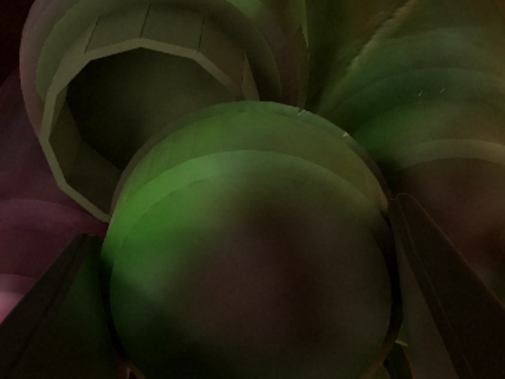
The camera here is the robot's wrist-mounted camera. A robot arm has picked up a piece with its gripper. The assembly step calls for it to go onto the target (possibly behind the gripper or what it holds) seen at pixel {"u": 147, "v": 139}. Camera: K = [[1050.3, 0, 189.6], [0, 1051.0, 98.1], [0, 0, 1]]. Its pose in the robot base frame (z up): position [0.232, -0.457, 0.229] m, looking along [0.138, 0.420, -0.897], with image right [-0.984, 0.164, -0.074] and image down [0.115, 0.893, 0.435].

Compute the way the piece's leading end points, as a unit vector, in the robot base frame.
[0.02, 0.12, -0.99]
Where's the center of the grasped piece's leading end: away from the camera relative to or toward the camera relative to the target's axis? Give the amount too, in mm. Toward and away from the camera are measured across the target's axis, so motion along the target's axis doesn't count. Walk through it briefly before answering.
Leading end at (251, 237), target at (147, 139)
Gap along the axis ≈ 14.3 mm
Pushed straight on, it lands at (254, 183)
Its miss has a component of 29.3 px away from the camera
Scale that way ≈ 5.95 px/mm
Offset = 29.3 / 5.95 = 4.9 mm
Final answer: away, 4.9 mm
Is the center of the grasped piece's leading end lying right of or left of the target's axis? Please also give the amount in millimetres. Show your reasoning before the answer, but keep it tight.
Leading end at (251, 237), target at (147, 139)
Gap along the axis ≈ 14.3 mm
Pushed straight on, it lands at (254, 183)
Its miss has a component of 111.5 px right
Scale that way ≈ 6.83 px/mm
Offset = 111.5 / 6.83 = 16.3 mm
Final answer: right, 16.3 mm
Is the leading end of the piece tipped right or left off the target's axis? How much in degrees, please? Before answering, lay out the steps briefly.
Leading end at (251, 237)
10 mm back along its center line: (250, 273)
If it were straight, that would be at (250, 281)
The difference has a component of 1.0 px left
At about 7.92 px/mm, that's 1.0 / 7.92 = 0.1 mm
Its rear end leans asin(0.1 / 10) = 1° that way, so its leading end points right
Final answer: right, 1°
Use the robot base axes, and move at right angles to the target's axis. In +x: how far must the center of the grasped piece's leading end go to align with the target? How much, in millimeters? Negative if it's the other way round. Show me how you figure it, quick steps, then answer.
Move right ≈ -16.3 mm, along [-0.96, 0.27, 0.00]
Move away from the camera ≈ -4.9 mm, along [0.27, 0.96, 0.00]
x: -16.3 × -0.96 + -4.9 × 0.27 = 14.3 mm
Final answer: 14.3
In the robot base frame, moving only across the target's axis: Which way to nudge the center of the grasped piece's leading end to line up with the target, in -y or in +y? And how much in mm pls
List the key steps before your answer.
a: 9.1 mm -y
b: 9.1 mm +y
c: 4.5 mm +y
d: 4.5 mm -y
Move right ≈ -16.3 mm, along [-0.96, 0.27, 0.00]
Move away from the camera ≈ -4.9 mm, along [0.27, 0.96, 0.00]
y: -16.3 × 0.27 + -4.9 × 0.96 = -9.1 mm
Final answer: a
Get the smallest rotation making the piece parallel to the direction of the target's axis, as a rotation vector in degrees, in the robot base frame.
[-7, 1, 0]
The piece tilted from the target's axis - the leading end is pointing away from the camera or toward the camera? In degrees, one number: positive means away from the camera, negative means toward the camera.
7
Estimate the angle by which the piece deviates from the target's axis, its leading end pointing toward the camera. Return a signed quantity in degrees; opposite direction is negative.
-7
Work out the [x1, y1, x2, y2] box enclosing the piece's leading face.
[108, 101, 397, 361]
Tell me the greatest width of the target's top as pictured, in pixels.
218 px
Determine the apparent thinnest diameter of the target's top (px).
190 px
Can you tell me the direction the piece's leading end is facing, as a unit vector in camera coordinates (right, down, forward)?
[0.07, -0.33, 0.94]
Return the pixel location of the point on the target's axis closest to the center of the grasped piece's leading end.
(135, 190)
